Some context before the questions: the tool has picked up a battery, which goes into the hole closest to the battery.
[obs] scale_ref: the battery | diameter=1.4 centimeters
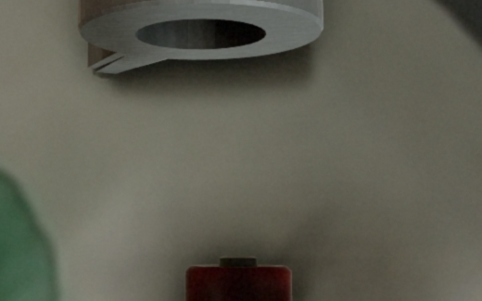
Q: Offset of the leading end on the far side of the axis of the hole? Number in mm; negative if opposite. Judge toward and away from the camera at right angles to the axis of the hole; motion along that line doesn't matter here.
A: 2
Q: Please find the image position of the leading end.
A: (238, 256)
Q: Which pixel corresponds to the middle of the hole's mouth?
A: (200, 35)
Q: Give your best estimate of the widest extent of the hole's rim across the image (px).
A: 131
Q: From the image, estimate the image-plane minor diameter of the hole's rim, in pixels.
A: 30
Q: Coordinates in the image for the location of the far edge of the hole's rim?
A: (201, 49)
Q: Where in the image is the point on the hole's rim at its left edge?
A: (135, 36)
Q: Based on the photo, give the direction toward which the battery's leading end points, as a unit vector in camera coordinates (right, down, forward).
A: [0.00, -0.98, 0.18]
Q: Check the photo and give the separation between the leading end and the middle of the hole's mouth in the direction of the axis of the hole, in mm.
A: 30
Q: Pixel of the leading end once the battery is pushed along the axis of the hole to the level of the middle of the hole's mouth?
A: (235, 37)
